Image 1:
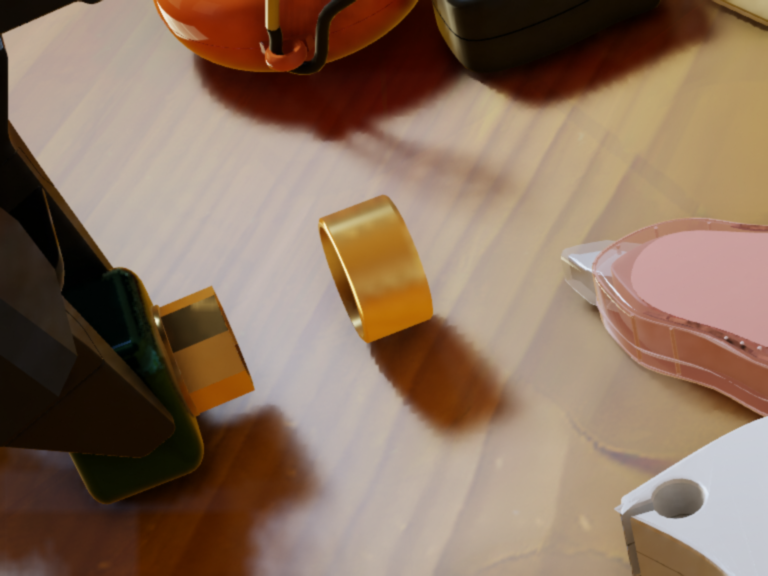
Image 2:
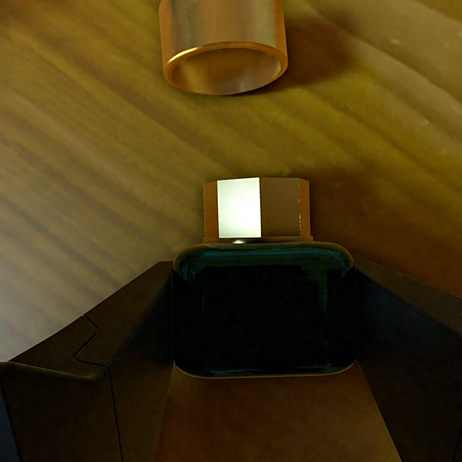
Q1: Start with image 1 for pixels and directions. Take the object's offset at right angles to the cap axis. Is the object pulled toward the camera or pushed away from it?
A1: pulled
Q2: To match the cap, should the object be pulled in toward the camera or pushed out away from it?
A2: Pushed out
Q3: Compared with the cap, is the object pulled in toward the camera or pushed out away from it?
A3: Pulled in
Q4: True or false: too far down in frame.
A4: True
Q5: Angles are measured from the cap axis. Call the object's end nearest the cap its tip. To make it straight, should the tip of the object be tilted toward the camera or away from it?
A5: The tip should be tilted 4° away from the camera.
